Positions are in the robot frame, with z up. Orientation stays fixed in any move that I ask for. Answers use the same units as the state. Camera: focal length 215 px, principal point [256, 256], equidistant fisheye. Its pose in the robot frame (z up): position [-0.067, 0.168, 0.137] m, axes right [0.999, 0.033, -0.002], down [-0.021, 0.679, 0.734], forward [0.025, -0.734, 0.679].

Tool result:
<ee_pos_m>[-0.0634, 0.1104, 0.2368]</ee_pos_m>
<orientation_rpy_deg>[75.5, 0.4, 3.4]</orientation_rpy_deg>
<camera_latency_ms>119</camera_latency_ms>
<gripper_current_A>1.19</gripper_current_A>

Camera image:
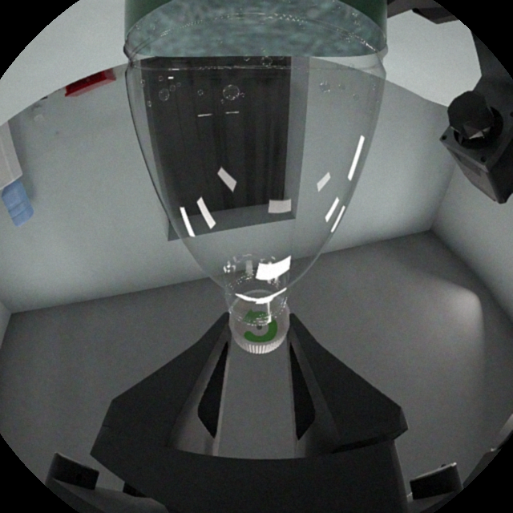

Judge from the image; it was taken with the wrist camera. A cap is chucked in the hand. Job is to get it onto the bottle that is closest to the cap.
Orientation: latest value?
[75.5, 0.4, 3.4]

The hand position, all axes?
[-0.0634, 0.1104, 0.2368]

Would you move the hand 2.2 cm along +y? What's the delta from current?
[0.0000, 0.0220, 0.0000]
